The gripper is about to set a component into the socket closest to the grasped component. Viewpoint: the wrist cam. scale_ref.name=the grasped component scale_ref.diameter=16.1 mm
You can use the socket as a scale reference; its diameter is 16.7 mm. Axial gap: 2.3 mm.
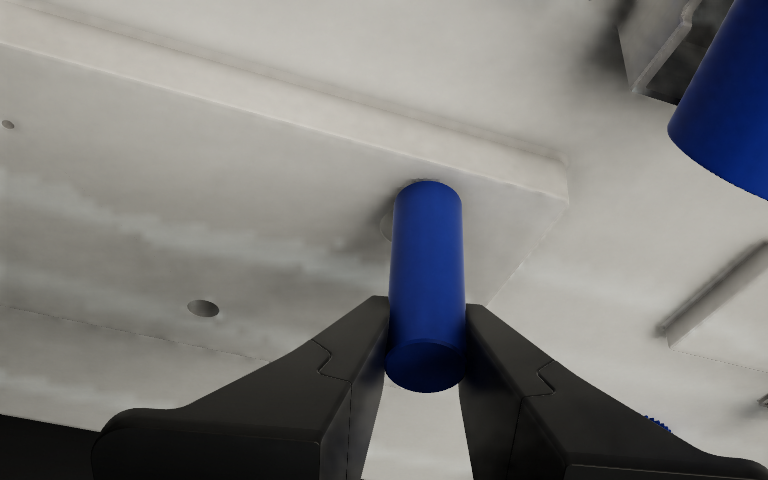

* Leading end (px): (427, 206)
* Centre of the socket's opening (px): (414, 227)
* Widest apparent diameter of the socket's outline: 68 px
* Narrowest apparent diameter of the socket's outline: 42 px
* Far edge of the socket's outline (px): (413, 248)
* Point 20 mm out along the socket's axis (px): (411, 294)
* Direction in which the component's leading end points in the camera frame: [0.05, -0.66, 0.75]
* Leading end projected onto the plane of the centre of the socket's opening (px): (428, 199)
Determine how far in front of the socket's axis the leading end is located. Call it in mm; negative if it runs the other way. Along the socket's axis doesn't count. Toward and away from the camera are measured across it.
10.9
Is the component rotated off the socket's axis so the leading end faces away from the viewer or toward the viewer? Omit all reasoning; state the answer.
Away
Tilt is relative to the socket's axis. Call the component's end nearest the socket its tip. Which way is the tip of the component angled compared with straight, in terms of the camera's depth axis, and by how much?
Away from the camera, 10°
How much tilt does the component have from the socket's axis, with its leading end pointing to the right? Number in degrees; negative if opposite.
0
